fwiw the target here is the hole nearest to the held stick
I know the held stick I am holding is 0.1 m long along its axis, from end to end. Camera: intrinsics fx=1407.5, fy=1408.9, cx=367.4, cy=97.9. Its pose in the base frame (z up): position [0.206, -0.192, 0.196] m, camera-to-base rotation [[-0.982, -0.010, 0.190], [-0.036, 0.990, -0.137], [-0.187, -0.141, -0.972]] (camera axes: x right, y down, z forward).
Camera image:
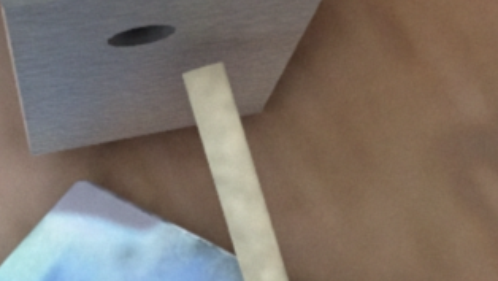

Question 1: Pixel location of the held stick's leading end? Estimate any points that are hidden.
(202, 68)
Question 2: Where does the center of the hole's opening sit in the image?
(141, 36)
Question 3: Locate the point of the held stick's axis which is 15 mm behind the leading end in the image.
(241, 196)
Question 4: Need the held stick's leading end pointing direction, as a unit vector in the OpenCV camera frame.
[-0.29, -0.96, 0.00]
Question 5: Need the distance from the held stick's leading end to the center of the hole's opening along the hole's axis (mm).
2.4
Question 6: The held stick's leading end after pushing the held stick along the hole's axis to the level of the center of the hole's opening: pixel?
(198, 47)
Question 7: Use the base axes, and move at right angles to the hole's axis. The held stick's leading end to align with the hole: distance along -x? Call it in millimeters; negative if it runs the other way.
-2.6
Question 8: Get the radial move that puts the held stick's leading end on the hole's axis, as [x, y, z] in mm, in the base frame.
[2.6, 0.7, 11.1]
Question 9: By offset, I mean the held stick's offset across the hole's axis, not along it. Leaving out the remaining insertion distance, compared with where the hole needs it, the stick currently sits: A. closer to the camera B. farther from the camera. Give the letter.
B
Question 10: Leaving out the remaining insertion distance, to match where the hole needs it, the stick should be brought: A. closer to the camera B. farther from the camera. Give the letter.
A
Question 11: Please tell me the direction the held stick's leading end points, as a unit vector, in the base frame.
[0.30, -0.94, 0.19]
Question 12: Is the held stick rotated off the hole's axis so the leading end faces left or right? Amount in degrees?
4.8° left
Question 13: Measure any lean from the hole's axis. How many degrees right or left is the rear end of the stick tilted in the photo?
4.8° right.
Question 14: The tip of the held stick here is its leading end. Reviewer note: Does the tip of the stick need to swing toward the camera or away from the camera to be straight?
The tip needs to swing 9.8° away from the camera.
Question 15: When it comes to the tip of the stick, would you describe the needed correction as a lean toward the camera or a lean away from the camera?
Away
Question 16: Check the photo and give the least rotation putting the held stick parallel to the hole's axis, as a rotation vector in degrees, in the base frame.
[10, 3, -2]
